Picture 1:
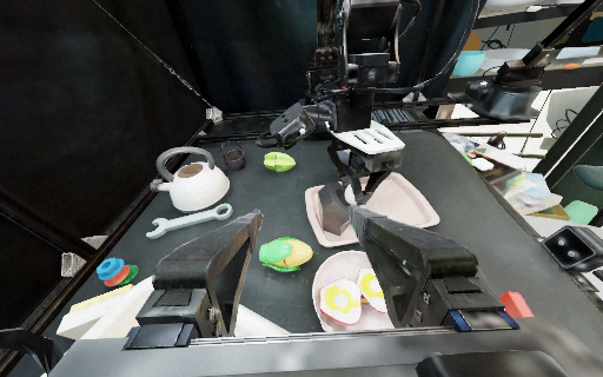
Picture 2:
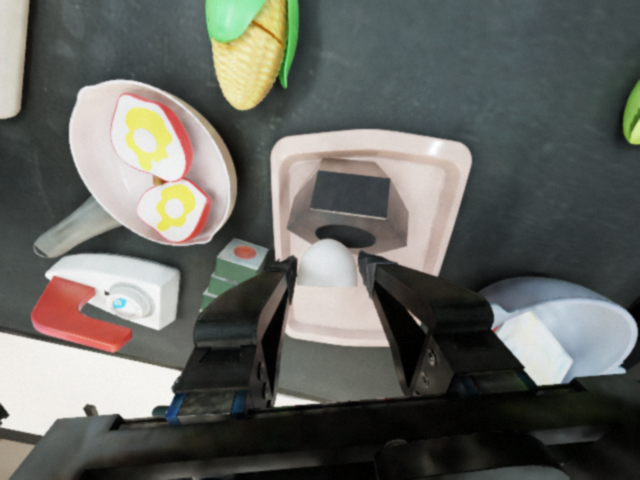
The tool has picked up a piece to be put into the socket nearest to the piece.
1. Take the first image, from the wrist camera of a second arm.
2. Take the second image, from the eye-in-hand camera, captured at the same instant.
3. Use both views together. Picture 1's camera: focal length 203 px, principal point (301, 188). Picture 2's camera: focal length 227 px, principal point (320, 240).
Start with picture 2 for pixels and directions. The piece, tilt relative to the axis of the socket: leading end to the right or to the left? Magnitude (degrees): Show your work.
Leading end at (328, 239)
30 mm back along its center line: (326, 285)
If it were straight, that would be at (320, 284)
The difference has a component of 6.7 px to the right
At about 1.61 px/mm, that's 6.7 / 1.61 = 4.2 mm
Its rear end leans asin(4.2 / 30) = 8° that way, so its leading end points to the left
So: left, 8°
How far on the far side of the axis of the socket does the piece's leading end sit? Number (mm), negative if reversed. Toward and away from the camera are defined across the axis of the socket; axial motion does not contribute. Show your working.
Picture 2: leading end at (328, 239), socket at (344, 237)
Picture 1: leading end at (346, 201), socket at (344, 198)
Let g be the gap along the axis, d the offset away from picture 2's camera, and s the offset to the right in picture 2
s ≈ -10.6 mm
In picture 2 it looks 2.5 mm out along the axis: 0.94 g + 0.35 d + 0.01 s = 2.5
In picture 1 it looks 5.4 mm across the axis (down is positive): 0.69 d - 0.73 s = 5.4
Solving: g = 4.0 mm, d = -3.4 mm
So: -3.4
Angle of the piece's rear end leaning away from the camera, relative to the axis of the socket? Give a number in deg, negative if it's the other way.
9
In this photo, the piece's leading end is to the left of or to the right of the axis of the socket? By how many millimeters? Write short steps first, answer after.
Leading end at (328, 239), socket at (344, 237)
Gap along the axis ≈ 4.1 mm
Pushed straight in, it lands at (329, 233)
Its miss has a component of 15.9 px to the left
Scale that way ≈ 1.51 px/mm
Offset = 15.9 / 1.51 = 10.5 mm
So: left, 10.5 mm
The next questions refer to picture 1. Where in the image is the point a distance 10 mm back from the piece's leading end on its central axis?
(351, 197)
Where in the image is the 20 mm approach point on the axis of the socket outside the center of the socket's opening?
(353, 191)
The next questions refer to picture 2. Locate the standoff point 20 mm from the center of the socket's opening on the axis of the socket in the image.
(340, 266)
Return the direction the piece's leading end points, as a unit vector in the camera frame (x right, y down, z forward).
[0.03, -0.98, 0.18]
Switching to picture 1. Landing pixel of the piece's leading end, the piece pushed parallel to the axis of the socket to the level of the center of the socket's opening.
(345, 202)
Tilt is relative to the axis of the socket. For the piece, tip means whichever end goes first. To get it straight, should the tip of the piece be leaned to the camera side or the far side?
Lean it 12° to the far side.
